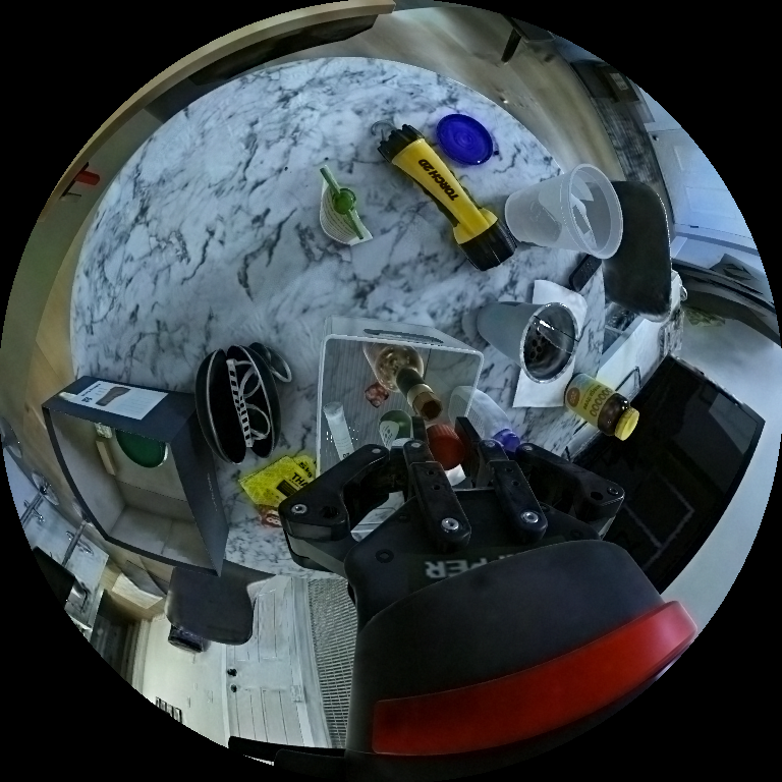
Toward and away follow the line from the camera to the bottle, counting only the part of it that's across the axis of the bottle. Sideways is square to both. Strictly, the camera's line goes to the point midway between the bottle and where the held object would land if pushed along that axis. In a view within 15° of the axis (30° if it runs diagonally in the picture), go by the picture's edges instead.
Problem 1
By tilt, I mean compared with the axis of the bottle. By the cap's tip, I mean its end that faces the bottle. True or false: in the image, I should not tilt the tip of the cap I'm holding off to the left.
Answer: False
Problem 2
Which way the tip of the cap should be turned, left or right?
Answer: It should be turned to the left.
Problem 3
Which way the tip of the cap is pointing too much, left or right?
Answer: It points too much to the right.
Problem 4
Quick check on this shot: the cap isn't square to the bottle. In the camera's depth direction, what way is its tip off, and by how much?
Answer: Away from the camera, 16°
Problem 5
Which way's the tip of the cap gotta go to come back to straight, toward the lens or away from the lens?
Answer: Toward
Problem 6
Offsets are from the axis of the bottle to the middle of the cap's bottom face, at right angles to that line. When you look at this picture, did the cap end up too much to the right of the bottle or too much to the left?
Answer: left
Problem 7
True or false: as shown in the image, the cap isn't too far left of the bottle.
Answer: False
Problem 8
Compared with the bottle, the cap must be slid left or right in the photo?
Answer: Right
